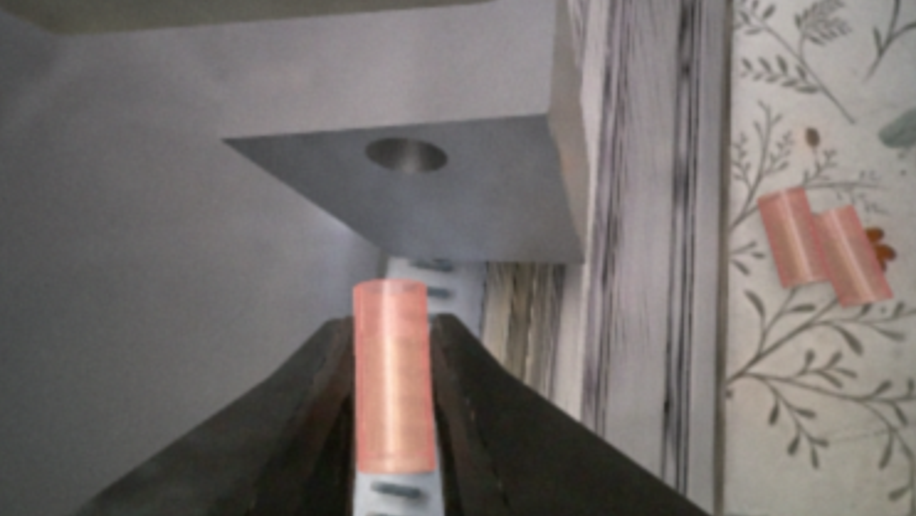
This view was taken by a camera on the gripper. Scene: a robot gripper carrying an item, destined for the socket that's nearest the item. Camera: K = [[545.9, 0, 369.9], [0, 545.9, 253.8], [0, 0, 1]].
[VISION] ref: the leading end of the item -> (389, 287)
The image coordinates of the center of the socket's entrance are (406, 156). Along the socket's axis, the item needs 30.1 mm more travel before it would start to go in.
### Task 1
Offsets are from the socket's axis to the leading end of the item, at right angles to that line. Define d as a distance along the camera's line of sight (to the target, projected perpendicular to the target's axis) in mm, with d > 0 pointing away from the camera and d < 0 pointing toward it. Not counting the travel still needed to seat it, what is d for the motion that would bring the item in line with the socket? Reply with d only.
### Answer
2
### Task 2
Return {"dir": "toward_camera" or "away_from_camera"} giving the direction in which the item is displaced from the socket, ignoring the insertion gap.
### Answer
{"dir": "toward_camera"}
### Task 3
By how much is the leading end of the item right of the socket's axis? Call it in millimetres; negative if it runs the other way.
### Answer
0
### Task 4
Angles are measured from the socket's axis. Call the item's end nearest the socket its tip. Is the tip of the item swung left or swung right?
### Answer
It's swung left.
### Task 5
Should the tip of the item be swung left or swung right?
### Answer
It should be swung right.
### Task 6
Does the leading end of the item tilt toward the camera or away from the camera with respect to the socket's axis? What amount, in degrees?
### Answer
away, 4 degrees
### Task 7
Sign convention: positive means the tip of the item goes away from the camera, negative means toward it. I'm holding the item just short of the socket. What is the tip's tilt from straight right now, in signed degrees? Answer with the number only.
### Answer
4
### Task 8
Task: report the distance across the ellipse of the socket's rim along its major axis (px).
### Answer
83 px
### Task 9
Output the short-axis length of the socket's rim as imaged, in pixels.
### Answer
33 px
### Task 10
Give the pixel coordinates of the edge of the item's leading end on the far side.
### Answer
(389, 295)
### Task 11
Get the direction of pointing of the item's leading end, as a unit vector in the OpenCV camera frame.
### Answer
[-0.02, -0.96, 0.28]
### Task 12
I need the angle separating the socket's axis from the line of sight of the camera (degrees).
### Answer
67 degrees
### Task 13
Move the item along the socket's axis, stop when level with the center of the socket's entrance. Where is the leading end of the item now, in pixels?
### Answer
(407, 152)
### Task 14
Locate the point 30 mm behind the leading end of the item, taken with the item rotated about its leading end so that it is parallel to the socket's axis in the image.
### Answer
(370, 439)
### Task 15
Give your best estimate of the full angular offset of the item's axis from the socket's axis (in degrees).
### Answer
10 degrees
